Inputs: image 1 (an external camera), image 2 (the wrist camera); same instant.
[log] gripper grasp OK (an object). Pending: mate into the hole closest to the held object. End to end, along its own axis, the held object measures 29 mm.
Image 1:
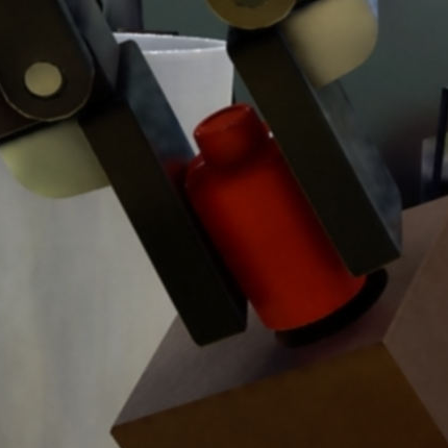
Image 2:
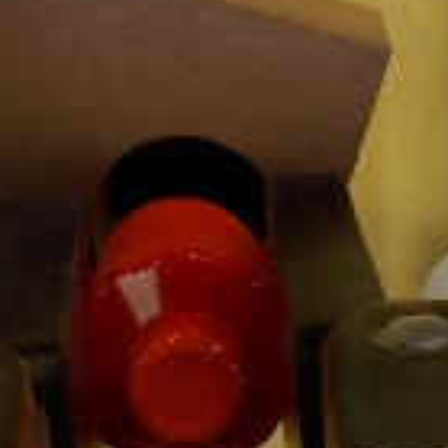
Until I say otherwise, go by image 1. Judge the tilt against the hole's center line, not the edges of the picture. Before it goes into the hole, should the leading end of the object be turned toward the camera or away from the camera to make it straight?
away

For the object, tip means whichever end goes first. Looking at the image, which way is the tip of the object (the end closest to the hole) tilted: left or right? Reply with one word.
left

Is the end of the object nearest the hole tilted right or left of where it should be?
left

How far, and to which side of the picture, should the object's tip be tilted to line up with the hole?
5° to the right

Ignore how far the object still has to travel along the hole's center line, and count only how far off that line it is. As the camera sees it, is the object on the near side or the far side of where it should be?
the near side

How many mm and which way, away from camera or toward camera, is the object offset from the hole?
3.4 mm toward the camera.

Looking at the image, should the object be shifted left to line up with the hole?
No
